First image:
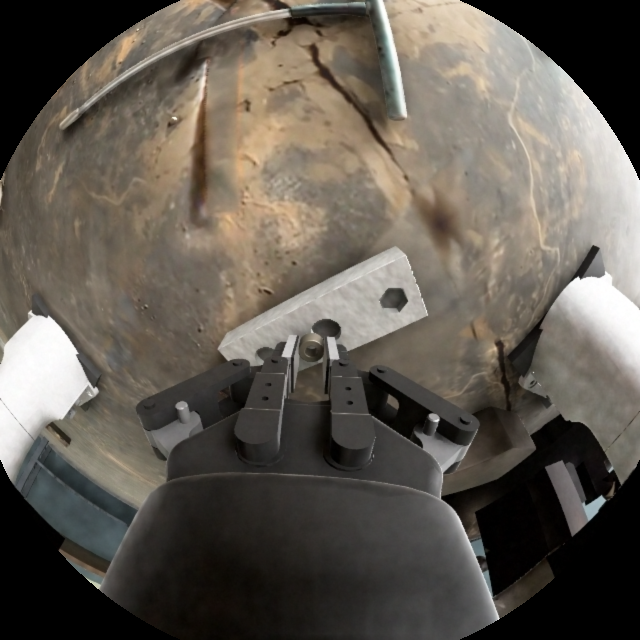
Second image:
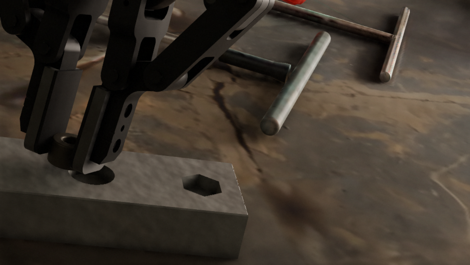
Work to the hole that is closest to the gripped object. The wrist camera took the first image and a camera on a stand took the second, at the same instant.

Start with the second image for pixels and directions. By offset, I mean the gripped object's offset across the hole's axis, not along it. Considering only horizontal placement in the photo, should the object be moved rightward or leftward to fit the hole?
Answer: It should be moved rightward.
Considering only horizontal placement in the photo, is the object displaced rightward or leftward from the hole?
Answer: It's displaced leftward.
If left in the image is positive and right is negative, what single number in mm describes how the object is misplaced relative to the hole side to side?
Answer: +11.6 mm
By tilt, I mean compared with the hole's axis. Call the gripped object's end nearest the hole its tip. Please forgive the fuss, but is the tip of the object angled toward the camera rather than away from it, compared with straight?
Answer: Yes
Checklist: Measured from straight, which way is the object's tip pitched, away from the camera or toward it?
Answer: The tip is pitched 5° toward the camera.
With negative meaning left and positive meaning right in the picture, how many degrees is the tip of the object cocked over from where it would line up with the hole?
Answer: -4°
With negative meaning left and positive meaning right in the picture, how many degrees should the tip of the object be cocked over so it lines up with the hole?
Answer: 4°
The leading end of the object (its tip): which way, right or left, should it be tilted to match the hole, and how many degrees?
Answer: Right, 4°
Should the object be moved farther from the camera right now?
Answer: Yes
